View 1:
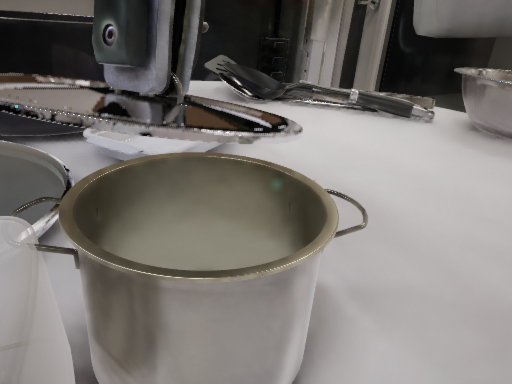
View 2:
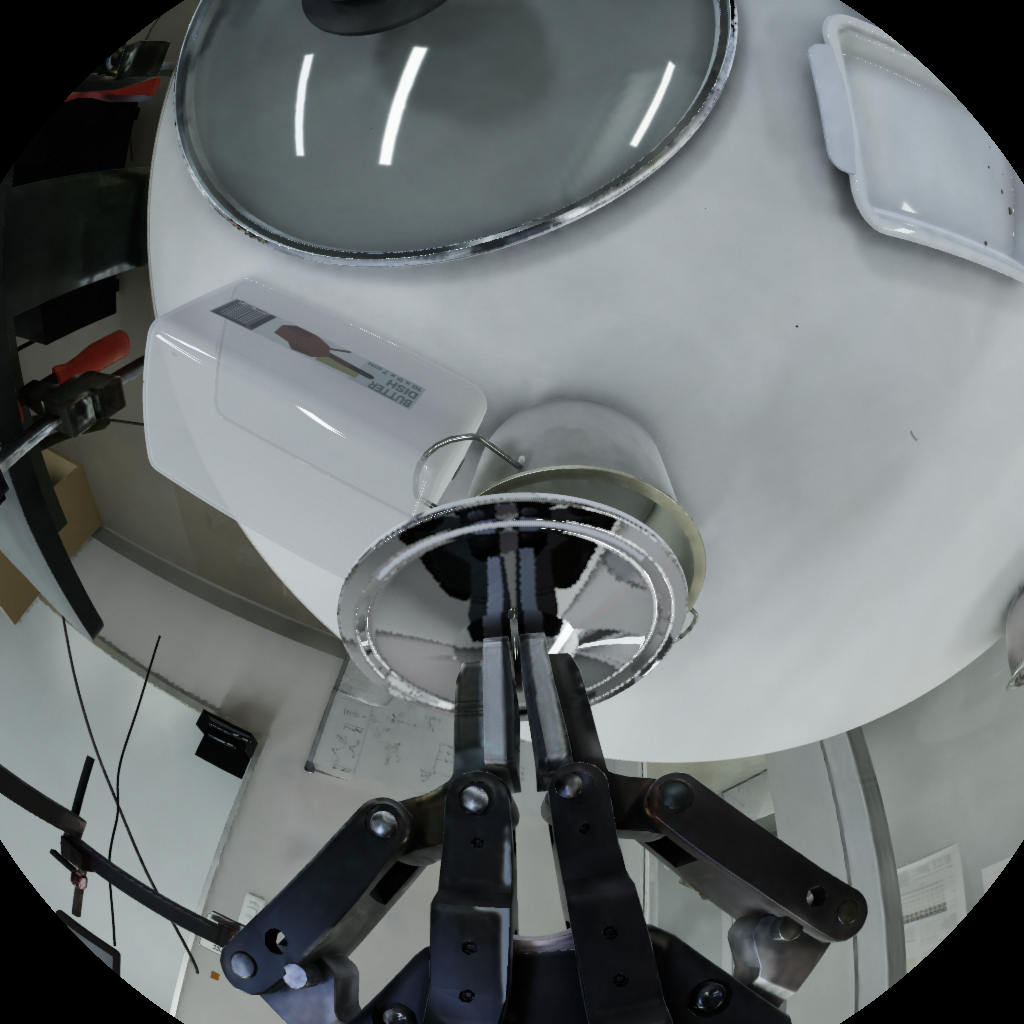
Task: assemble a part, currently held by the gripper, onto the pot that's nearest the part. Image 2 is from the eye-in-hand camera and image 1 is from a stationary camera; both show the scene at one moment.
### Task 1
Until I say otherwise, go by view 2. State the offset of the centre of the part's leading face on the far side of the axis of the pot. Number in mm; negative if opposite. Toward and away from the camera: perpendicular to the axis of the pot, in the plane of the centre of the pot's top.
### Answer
-11.4
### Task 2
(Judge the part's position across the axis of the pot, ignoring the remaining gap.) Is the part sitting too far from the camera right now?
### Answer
No
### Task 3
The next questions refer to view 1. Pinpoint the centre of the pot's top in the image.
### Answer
(205, 196)
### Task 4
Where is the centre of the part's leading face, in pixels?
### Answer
(146, 109)
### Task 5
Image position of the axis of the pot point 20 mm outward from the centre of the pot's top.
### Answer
(206, 144)
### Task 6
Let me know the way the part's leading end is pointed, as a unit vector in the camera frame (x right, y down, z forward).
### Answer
[-0.17, 0.95, 0.28]
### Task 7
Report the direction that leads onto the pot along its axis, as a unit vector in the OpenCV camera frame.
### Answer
[-0.08, 0.91, 0.42]
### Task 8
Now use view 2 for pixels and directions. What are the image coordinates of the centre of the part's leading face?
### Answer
(515, 638)
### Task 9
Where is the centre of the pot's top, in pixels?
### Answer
(570, 587)
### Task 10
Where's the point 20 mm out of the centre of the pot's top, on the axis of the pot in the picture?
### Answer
(570, 631)
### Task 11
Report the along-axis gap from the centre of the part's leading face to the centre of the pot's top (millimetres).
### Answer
32.5 mm
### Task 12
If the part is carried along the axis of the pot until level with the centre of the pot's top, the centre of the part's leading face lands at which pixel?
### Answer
(525, 561)
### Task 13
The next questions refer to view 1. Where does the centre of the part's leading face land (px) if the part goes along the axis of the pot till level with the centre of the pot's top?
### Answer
(149, 200)
